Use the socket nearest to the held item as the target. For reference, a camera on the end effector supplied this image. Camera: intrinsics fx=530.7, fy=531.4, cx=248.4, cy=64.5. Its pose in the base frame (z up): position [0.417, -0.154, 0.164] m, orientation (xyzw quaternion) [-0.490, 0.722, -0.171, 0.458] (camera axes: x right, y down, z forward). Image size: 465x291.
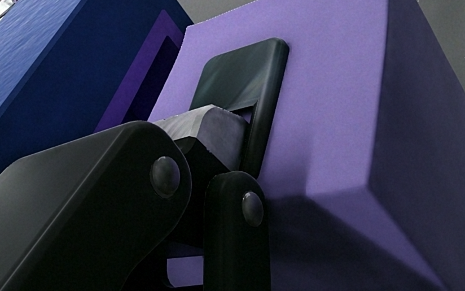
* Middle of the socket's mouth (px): [190, 185]
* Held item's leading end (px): [214, 179]
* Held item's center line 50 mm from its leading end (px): [390, 147]
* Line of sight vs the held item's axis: 52°
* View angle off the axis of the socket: 52°
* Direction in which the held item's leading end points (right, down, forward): [-0.81, 0.25, 0.52]
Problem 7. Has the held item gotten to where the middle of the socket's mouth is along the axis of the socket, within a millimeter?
No
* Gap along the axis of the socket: 0.86 cm
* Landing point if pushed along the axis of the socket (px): [188, 183]
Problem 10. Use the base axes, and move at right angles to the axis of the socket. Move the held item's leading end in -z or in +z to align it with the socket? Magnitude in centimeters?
-z, 0.09 cm
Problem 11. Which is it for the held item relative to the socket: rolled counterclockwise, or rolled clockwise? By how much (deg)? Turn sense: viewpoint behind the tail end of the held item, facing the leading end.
Counterclockwise, 1°
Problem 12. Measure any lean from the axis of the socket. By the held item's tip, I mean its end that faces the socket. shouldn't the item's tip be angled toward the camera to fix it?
yes
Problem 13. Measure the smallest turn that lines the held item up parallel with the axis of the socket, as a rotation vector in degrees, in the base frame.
[3, -1, 1]
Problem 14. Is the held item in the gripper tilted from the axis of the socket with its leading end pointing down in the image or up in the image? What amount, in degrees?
Down, 1°
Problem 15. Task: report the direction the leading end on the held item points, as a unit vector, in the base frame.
[0.37, 0.93, -0.05]
